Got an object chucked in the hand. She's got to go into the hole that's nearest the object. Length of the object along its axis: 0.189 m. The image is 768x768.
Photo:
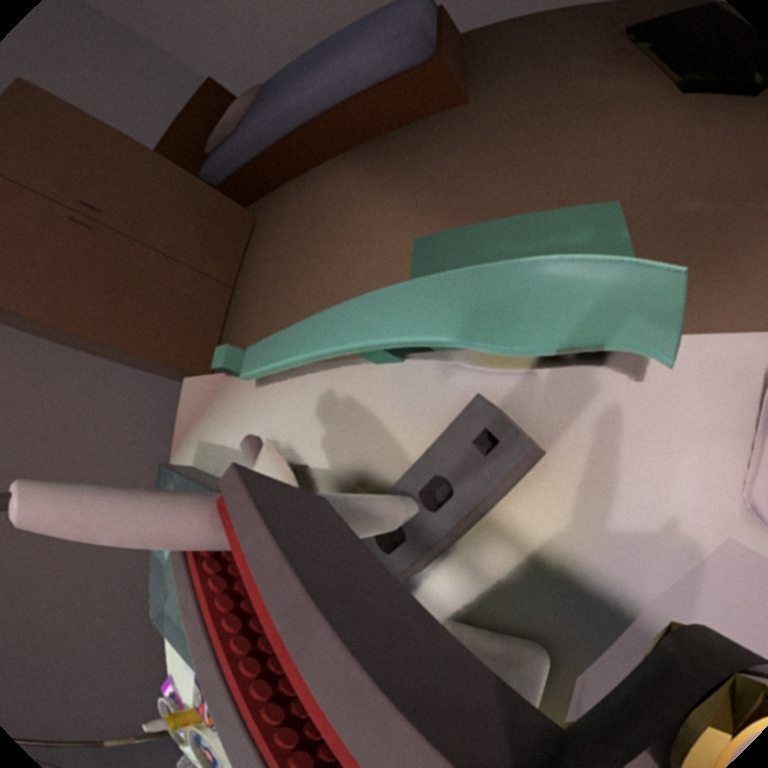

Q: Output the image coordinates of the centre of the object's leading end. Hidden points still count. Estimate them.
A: (409, 510)
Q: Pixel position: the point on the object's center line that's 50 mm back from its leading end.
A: (353, 517)
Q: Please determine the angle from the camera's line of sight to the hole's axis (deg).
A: 25°
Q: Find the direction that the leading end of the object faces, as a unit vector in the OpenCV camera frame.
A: [0.40, 0.29, 0.87]
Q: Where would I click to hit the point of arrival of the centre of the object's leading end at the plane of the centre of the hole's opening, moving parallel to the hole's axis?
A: (423, 509)
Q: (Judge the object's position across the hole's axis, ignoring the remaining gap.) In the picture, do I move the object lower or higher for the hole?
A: Move it higher in the picture.
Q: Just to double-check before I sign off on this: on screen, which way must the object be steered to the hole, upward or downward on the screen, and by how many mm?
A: Upward, 6 mm
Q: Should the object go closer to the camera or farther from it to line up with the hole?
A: Closer
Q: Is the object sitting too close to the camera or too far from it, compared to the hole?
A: Too far
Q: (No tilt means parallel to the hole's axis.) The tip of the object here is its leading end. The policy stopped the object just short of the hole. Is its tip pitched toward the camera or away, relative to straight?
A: Its tip is pitched away from the camera.
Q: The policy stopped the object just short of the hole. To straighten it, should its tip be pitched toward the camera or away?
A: Its tip should be pitched toward the camera.
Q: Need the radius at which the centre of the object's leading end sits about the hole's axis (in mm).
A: 9 mm
